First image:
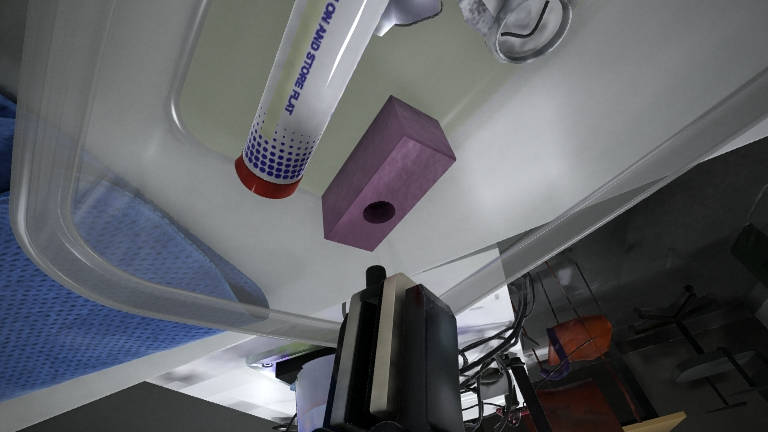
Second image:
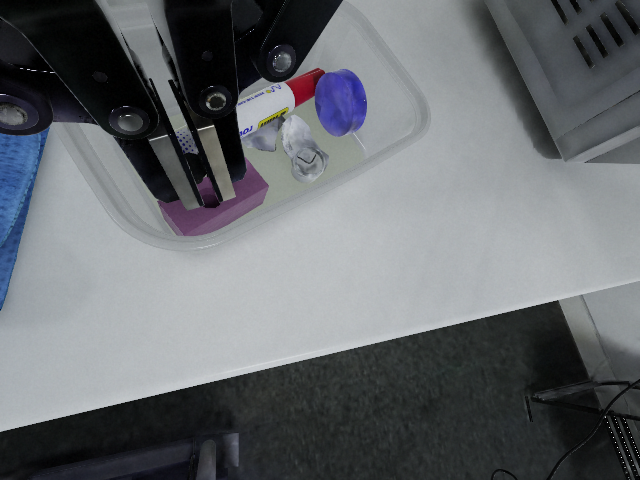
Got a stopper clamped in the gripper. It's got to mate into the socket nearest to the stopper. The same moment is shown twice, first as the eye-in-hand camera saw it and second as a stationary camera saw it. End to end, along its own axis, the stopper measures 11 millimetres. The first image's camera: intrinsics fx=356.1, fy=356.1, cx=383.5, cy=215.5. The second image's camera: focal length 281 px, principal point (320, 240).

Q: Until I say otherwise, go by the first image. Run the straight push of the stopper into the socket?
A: No. Swing the stopper's rear end 4° to the right and 4° toward the viewer, pivoting on its leading end. Move the stopper 4.6 mm to the right and 2.7 mm toward the viewer. Then push it straight in.
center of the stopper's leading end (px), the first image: (375, 269)
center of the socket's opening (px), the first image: (379, 213)
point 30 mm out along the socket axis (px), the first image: (395, 290)
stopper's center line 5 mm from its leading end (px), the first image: (376, 283)
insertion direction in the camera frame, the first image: [-0.16, -0.72, 0.67]
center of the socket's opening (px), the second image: (209, 198)
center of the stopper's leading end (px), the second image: (195, 178)
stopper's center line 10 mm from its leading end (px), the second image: (191, 166)
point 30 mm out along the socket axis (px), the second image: (208, 163)
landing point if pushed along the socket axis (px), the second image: (197, 200)
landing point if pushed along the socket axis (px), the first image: (366, 220)
